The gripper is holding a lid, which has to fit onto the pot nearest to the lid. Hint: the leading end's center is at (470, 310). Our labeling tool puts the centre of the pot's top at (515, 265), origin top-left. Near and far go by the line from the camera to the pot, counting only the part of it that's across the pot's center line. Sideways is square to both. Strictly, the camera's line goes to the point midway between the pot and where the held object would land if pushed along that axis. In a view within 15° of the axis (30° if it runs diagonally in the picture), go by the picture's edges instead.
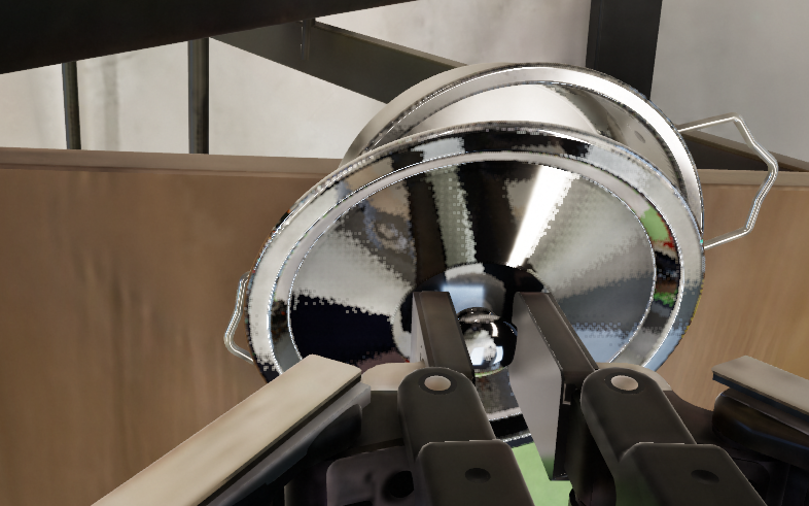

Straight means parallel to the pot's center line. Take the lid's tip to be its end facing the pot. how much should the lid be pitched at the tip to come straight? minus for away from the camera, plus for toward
-11°
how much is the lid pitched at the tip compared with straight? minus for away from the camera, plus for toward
+11°
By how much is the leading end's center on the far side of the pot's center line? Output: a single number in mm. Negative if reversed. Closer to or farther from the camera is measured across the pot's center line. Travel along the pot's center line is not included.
-11.5
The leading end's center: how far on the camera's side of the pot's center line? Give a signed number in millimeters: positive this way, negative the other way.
11.5
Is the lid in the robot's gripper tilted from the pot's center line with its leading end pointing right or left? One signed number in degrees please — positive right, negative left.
14
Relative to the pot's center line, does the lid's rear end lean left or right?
left
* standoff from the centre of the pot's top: 22.8 mm
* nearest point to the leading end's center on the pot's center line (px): (550, 308)
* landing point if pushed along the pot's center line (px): (443, 266)
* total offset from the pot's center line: 18.6 mm
